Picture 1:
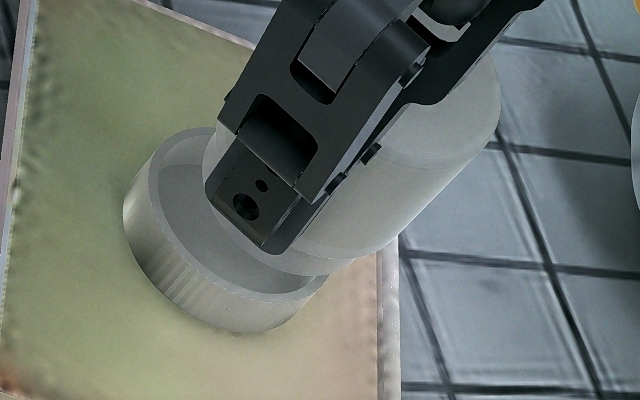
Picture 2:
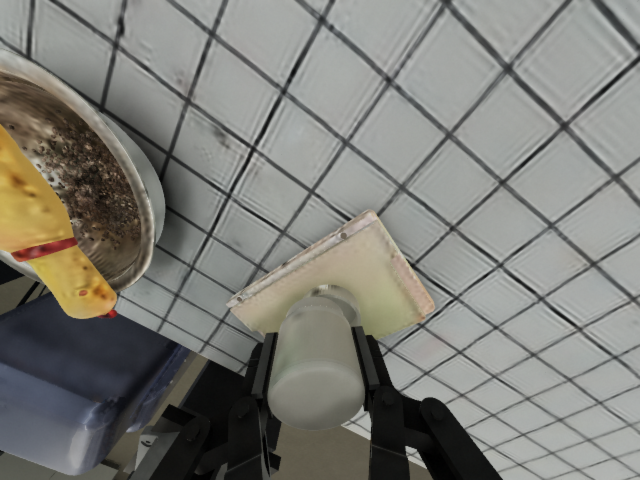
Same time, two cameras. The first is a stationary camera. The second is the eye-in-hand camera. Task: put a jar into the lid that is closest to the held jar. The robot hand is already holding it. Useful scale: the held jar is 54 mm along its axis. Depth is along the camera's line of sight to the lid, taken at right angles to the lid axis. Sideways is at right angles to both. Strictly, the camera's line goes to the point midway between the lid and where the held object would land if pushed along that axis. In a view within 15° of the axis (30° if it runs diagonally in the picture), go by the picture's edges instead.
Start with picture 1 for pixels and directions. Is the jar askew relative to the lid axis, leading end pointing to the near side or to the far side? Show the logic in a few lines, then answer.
Leading end at (288, 192)
10 mm back along its center line: (308, 169)
If it were straight, that would be at (311, 166)
The difference has a component of 3.9 px to the near side
At about 2.94 px/mm, that's 3.9 / 2.94 = 1.3 mm
Its rear end leans asin(1.3 / 10) = 7° that way, so its leading end points to the far side
=> Far side
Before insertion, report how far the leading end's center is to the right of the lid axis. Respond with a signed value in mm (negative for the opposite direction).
+4.5
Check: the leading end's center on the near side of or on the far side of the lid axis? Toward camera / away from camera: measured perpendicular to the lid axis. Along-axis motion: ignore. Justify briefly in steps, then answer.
Picture 1: leading end at (288, 192), lid at (243, 212)
Picture 2: leading end at (314, 320), lid at (328, 320)
Let g be the gap along the axis, d the offset away from picture 1's camera, and s the offset to the right in picture 1
s ≈ 4.5 mm
In picture 1 it looks 9.8 mm out along the axis: 0.75 g + 0.66 d = 9.8
In picture 2 it looks -10.0 mm across the axis (right is positive): -0.99 d - 0.17 s = -10.0
Solving: g = 4.9 mm, d = 9.3 mm
=> Far side
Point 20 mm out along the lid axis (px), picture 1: (289, 159)
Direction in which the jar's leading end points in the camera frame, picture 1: [-0.46, 0.50, 0.74]
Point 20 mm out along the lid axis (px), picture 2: (327, 343)
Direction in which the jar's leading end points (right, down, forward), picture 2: [-0.04, -0.35, 0.93]
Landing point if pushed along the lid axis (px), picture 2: (315, 316)
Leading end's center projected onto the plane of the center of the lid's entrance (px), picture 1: (277, 205)
